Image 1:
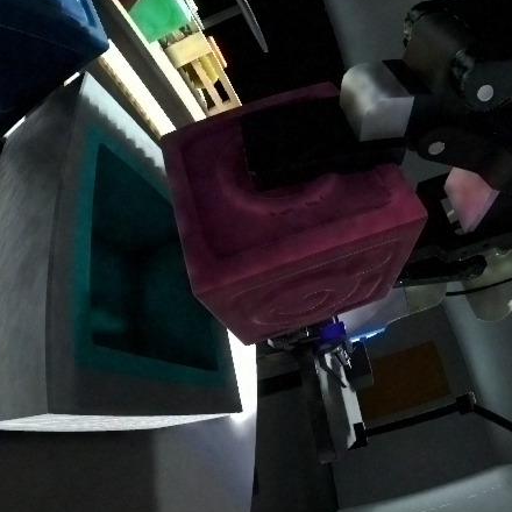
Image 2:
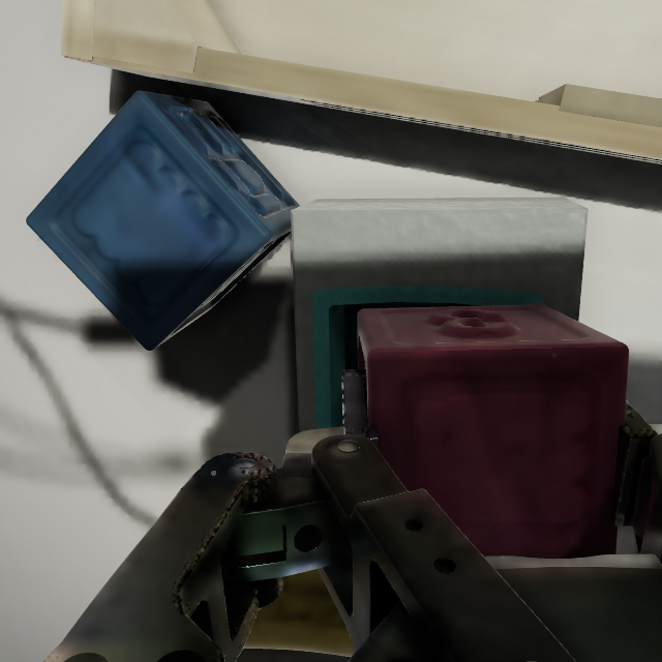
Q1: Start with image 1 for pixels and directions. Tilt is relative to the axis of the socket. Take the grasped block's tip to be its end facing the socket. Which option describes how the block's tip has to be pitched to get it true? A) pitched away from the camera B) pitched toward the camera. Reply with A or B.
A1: A
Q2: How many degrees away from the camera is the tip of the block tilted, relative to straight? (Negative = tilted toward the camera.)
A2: -11°
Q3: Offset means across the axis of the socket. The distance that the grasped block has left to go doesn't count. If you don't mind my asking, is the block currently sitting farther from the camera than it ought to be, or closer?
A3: farther
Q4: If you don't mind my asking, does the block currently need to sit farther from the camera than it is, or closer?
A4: closer
